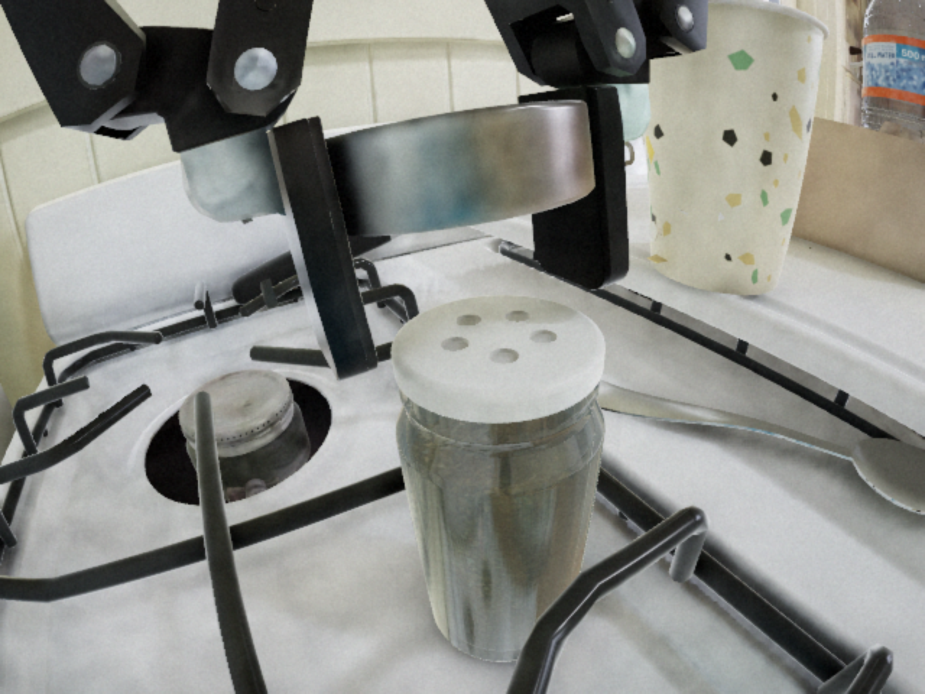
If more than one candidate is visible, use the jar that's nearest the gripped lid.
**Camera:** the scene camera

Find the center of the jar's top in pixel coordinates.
(497, 333)
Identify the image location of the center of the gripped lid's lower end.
(460, 199)
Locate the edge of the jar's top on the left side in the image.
(390, 337)
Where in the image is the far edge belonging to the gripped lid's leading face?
(463, 181)
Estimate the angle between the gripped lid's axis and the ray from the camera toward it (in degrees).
81
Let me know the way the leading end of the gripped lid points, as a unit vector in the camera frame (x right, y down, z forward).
[0.15, 0.88, 0.46]
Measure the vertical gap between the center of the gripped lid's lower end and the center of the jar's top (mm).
24.6
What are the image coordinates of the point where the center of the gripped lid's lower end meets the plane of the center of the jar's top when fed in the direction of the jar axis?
(468, 333)
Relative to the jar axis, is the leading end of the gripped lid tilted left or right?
Right
